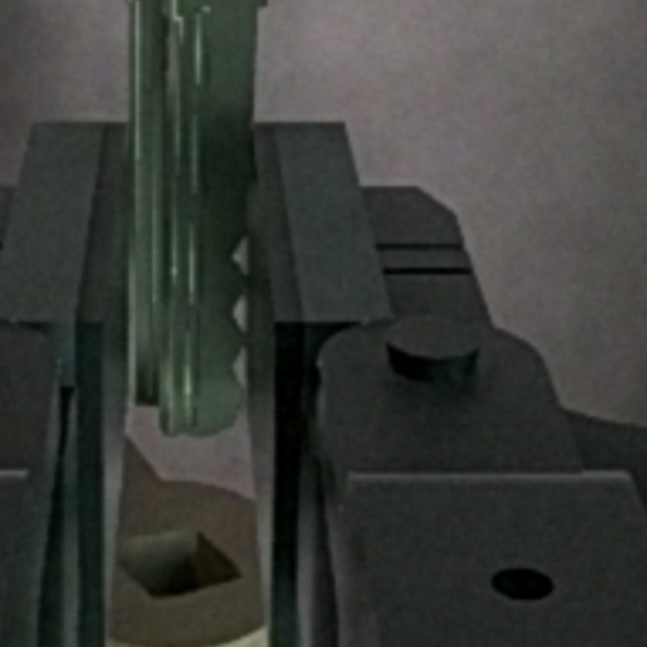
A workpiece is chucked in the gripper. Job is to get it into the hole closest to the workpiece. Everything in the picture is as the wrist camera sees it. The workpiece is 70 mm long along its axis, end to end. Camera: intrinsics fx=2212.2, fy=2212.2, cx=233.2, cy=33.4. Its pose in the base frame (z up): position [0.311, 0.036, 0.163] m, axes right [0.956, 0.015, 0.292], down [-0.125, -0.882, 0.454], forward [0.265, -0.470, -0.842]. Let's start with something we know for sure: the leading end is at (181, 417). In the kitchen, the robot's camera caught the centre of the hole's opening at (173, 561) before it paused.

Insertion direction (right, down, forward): [-0.04, 0.89, 0.46]
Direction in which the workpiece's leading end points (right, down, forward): [-0.03, 0.88, 0.47]
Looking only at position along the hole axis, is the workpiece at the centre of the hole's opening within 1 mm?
No
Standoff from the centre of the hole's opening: 6.9 mm
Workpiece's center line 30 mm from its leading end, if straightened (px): (194, 74)
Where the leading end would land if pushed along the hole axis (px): (178, 489)
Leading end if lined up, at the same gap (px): (176, 488)
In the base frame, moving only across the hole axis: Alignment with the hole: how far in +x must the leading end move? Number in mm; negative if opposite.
-2.6
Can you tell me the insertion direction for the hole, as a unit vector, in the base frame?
[-0.03, -1.00, 0.00]
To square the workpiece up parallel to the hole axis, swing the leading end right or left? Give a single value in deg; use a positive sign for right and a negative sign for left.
-1
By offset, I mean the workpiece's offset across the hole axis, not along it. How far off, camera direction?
8.4 mm too far from the camera.
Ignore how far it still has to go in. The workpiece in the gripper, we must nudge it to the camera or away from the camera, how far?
To the camera, 8.4 mm.
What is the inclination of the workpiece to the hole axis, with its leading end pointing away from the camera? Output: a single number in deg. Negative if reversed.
+1
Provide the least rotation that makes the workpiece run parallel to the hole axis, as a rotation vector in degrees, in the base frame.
[0, 0, -1]
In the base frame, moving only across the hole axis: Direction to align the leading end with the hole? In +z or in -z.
+z
